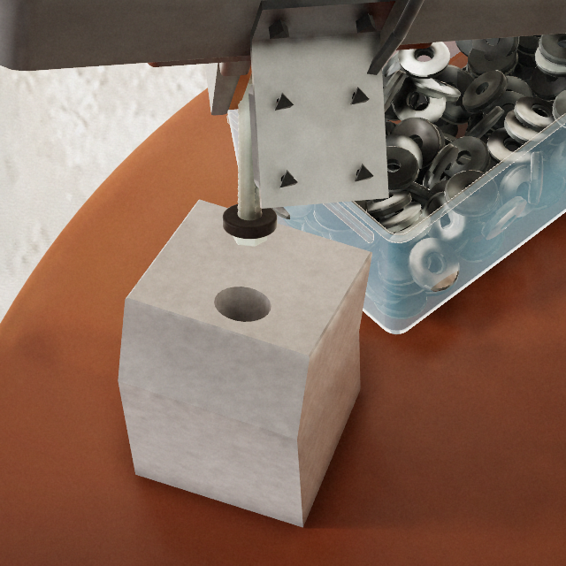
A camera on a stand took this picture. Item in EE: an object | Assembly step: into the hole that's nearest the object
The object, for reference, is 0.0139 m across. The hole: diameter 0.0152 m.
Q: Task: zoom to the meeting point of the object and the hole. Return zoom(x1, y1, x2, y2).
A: zoom(80, 100, 390, 410)
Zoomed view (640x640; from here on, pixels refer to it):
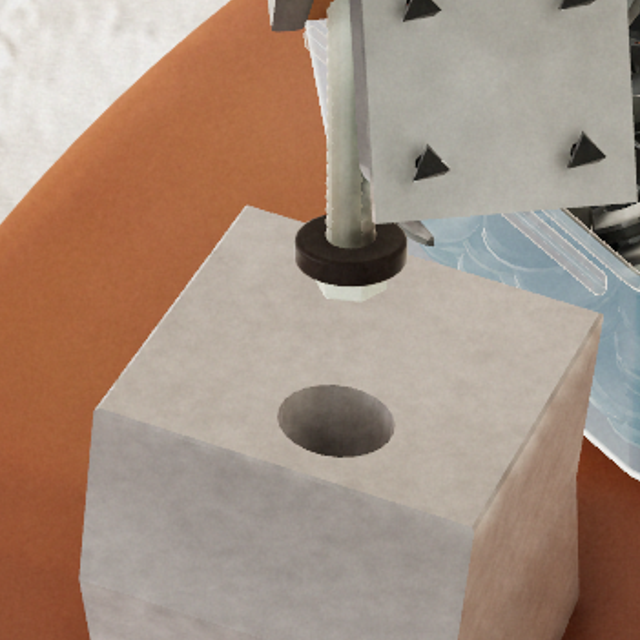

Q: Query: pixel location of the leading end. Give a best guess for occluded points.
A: [350, 285]

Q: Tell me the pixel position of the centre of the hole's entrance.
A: [336, 420]

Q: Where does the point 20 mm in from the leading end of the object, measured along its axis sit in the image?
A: [351, 142]

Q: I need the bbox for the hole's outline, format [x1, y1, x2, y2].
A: [277, 384, 395, 457]

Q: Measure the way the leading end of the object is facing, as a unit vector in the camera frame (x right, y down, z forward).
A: [-0.01, 0.86, 0.51]

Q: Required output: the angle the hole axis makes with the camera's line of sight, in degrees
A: 53

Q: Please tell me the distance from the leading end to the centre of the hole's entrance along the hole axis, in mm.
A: 27.4

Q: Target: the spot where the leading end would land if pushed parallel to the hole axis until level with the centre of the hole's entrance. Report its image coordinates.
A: [328, 459]

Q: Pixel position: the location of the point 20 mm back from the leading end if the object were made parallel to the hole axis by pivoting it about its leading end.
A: [367, 152]

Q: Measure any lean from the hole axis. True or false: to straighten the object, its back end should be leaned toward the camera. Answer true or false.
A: true

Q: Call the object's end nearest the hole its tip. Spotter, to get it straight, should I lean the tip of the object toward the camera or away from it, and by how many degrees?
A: Away from the camera, 6°

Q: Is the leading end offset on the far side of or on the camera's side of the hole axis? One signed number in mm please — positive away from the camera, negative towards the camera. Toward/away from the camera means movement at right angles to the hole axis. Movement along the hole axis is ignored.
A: -8.2

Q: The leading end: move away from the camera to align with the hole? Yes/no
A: yes

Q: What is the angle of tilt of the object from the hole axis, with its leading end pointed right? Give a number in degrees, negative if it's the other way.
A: 6

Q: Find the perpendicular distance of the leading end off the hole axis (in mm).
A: 8.2
